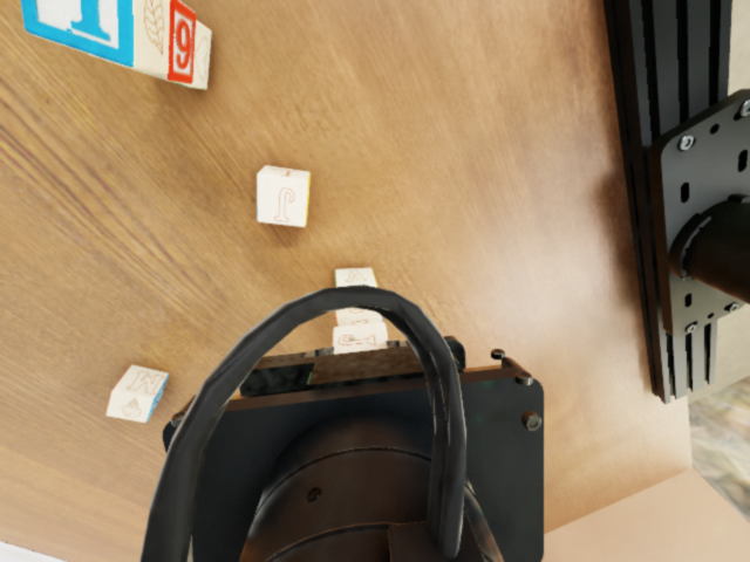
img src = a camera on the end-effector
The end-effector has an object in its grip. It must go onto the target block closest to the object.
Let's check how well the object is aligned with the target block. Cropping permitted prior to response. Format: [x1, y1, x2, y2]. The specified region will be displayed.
[310, 280, 430, 400]
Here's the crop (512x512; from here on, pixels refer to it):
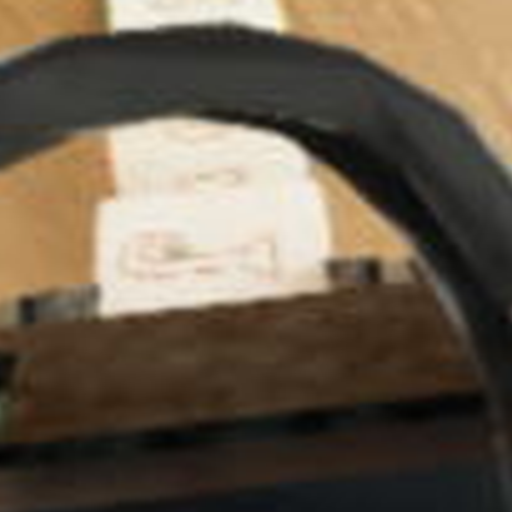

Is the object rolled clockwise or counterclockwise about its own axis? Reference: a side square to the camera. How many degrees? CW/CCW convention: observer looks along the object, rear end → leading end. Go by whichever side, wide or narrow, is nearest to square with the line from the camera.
counterclockwise, 1.9°

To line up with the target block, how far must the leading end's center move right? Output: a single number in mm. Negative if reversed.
1

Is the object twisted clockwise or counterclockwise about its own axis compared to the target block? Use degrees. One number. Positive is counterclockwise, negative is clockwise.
-3.2

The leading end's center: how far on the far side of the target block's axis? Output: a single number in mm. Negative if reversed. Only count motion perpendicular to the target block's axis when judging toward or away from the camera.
-7

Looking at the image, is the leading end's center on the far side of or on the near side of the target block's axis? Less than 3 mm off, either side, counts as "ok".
near side
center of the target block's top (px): (219, 221)
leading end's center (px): (218, 269)
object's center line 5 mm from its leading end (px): (219, 293)
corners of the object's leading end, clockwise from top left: (96, 195), (319, 173), (329, 337), (123, 359)
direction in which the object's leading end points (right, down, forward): [-0.08, -0.49, 0.87]
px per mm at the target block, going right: 6.5
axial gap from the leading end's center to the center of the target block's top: 19 mm
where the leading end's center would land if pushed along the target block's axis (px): (204, 189)
